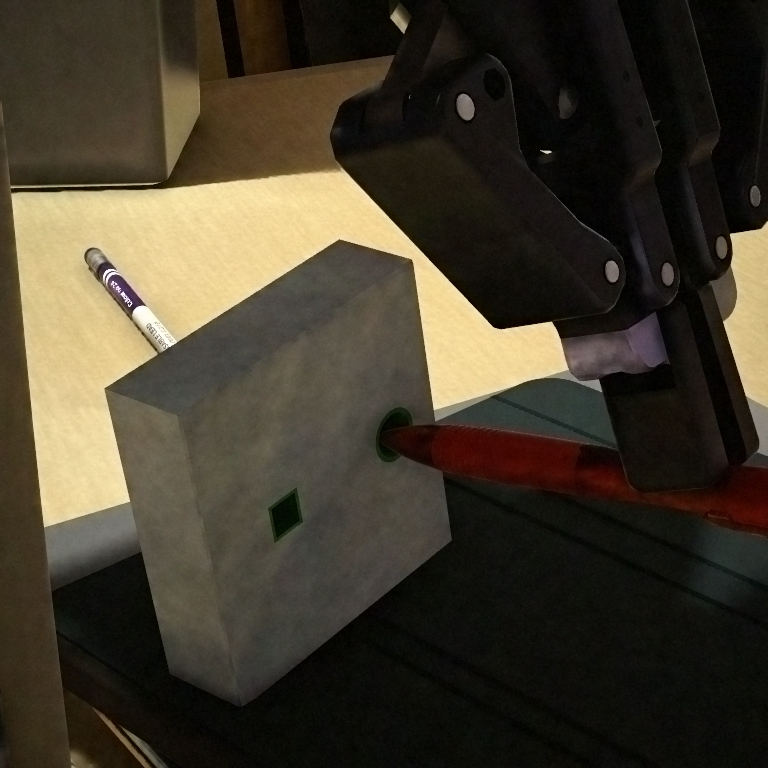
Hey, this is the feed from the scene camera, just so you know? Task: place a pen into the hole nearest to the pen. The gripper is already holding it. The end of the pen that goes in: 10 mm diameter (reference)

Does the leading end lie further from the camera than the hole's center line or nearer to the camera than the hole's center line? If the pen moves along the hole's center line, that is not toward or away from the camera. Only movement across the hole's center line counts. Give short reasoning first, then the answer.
Leading end at (383, 437), hole at (394, 434)
Gap along the axis ≈ 2.9 mm
Pushed straight in, it lands at (373, 434)
Its miss has a component of 19.7 px nearer to the camera
Scale that way ≈ 2.62 px/mm
Offset = 19.7 / 2.62 = 7.5 mm
=> Nearer
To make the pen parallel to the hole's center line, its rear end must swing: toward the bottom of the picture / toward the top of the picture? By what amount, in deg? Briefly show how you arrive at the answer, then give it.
Leading end at (383, 437)
50 mm back along its center line: (565, 466)
If it were straight, that would be at (558, 498)
The difference has a component of 32.9 px toward the top of the picture
At about 4.67 px/mm, that's 32.9 / 4.67 = 7.0 mm
Its rear end leans asin(7.0 / 50) = 8° that way, so its leading end points toward the bottom of the picture
=> Down, 8 degrees
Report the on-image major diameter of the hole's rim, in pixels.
46 px
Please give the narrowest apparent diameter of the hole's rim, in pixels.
28 px
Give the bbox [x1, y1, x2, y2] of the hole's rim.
[379, 412, 409, 457]
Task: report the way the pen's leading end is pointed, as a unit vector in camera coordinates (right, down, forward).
[-0.78, -0.11, 0.61]
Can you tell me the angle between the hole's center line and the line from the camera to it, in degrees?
53 degrees
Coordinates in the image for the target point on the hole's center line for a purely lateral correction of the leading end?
(403, 438)
